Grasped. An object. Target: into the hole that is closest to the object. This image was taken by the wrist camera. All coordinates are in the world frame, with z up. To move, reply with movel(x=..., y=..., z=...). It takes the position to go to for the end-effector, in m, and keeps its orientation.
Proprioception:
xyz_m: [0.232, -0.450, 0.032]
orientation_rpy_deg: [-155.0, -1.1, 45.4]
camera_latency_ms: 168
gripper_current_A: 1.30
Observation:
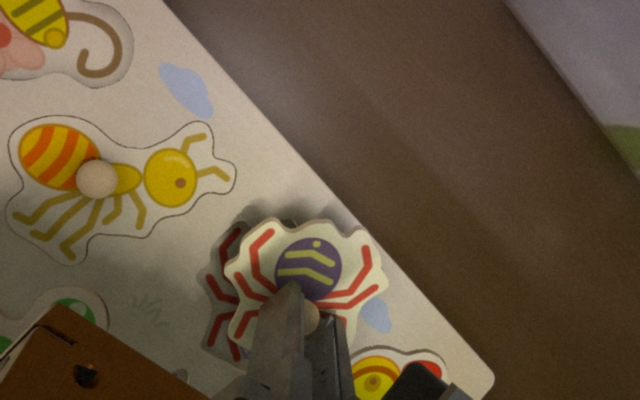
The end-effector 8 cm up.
movel(x=0.232, y=-0.450, z=0.112)
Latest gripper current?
1.30 A
